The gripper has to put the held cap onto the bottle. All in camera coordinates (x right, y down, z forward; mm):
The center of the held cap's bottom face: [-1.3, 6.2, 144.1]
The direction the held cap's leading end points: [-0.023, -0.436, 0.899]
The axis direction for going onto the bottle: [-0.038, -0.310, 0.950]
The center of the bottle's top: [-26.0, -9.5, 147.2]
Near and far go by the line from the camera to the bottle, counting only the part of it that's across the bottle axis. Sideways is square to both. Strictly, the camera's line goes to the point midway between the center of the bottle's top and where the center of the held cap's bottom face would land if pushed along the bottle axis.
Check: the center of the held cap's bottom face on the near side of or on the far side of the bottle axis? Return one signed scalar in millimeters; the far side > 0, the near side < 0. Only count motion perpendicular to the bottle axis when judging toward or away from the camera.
9.1

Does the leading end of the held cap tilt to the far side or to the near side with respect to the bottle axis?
near side

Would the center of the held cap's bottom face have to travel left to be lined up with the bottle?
yes
